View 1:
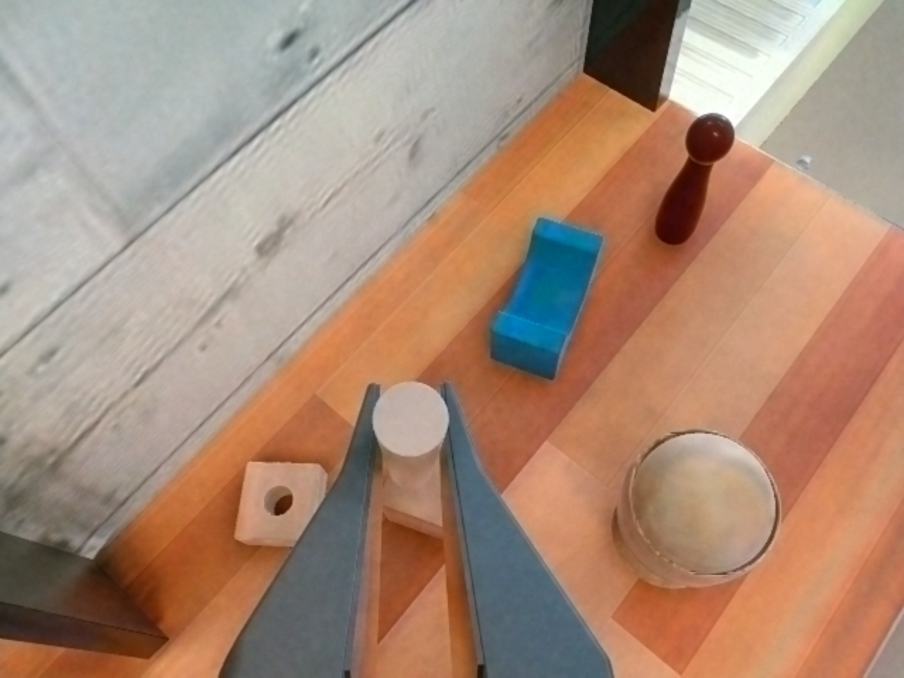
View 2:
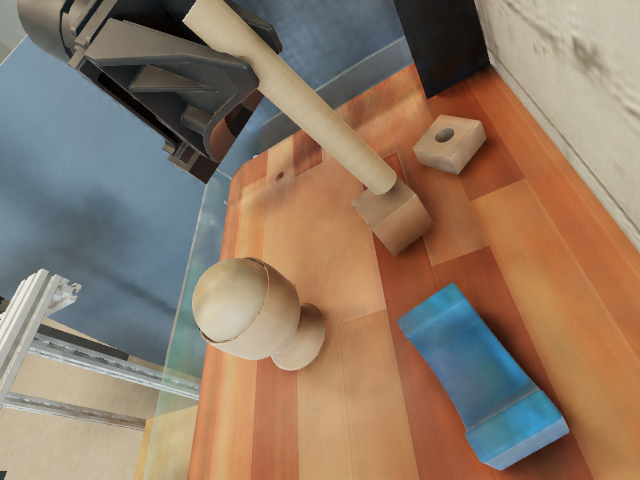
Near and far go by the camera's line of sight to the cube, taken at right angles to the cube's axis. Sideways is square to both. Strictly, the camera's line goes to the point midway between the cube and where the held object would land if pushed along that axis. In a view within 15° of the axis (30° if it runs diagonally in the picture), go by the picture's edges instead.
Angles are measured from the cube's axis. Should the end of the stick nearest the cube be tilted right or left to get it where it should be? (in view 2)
left

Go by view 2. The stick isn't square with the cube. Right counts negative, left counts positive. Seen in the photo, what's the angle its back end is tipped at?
9°

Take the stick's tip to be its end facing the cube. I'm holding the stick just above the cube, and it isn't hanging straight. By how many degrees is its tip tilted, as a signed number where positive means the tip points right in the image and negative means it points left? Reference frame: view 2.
9°

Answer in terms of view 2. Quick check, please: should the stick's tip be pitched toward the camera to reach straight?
No

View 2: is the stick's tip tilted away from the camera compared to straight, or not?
no

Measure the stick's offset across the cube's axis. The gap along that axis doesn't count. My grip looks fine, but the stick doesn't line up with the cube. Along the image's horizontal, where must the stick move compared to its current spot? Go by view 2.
To the left of it.

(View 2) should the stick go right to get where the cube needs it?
no

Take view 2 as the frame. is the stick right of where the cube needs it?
yes
